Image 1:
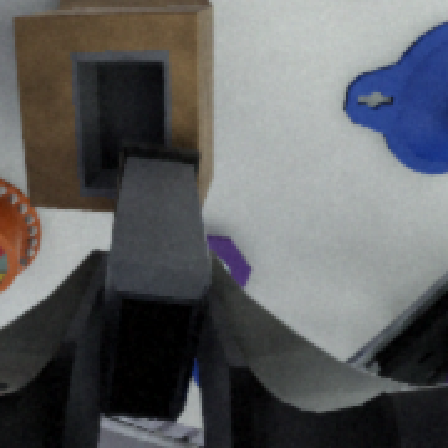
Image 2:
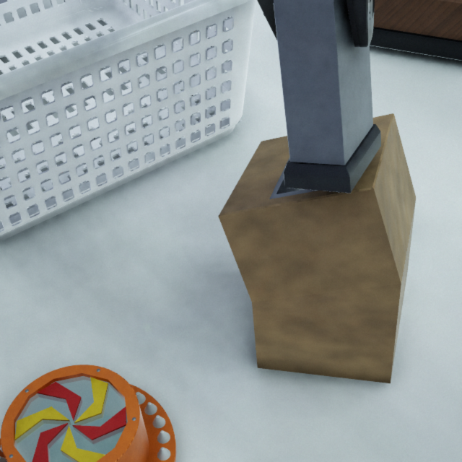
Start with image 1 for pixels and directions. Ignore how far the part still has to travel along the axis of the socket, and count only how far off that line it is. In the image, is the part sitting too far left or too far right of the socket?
Right
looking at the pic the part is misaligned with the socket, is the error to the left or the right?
to the right
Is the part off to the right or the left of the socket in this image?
The right
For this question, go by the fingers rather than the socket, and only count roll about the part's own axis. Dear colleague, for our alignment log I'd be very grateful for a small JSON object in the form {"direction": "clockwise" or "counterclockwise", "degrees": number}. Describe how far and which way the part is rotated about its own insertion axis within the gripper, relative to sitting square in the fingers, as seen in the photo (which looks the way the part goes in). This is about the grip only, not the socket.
{"direction": "clockwise", "degrees": 6.8}
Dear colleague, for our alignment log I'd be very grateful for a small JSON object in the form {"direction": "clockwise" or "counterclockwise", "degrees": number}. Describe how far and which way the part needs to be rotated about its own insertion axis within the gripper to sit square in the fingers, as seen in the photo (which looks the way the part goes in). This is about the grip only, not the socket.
{"direction": "counterclockwise", "degrees": 6.8}
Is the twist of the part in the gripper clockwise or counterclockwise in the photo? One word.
clockwise
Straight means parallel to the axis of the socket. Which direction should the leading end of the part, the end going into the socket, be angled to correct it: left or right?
right
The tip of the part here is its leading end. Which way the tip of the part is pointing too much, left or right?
It points too much to the left.
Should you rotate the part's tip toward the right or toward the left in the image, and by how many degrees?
Toward the right, 11.6°
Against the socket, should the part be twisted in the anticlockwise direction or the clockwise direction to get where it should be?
anticlockwise
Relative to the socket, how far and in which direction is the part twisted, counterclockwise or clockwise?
It's twisted 8.5° clockwise.
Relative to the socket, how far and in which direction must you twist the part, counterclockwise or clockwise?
Twist it 8.5° counterclockwise.
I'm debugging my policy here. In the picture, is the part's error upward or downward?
Downward
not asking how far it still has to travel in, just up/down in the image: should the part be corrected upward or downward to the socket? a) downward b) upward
b
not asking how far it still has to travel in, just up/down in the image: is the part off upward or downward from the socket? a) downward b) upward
a
